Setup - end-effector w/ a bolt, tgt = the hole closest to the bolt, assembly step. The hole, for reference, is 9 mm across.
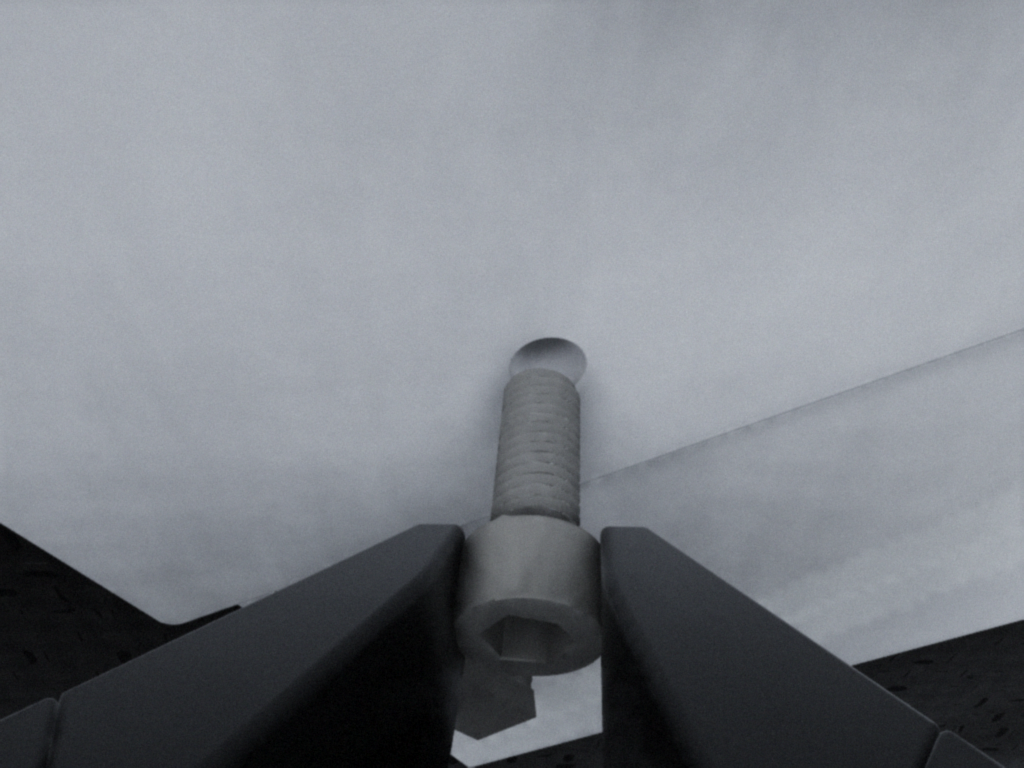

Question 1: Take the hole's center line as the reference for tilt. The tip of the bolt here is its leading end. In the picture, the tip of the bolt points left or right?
right
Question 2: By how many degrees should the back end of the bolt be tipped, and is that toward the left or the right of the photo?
8°, toward the right.
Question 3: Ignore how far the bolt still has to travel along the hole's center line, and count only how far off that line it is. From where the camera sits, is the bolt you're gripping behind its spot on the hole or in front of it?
In front
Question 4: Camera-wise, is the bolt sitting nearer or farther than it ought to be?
nearer
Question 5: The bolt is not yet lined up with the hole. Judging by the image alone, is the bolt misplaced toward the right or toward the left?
Toward the left
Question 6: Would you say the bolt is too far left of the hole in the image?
Yes
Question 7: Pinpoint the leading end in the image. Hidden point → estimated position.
(541, 396)
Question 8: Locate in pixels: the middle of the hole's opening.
(548, 368)
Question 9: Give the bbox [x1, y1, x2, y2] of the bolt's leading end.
[503, 368, 580, 423]
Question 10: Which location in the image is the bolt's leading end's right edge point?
(580, 394)
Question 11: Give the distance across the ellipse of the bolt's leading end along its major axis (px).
77
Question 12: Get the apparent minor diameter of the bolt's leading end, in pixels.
55
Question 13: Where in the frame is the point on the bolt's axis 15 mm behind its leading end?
(535, 509)
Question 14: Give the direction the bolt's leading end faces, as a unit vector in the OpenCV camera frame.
[0.07, -0.69, 0.72]
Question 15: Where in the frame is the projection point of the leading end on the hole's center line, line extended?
(556, 418)
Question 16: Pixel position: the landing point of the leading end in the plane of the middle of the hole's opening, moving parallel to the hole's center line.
(534, 346)
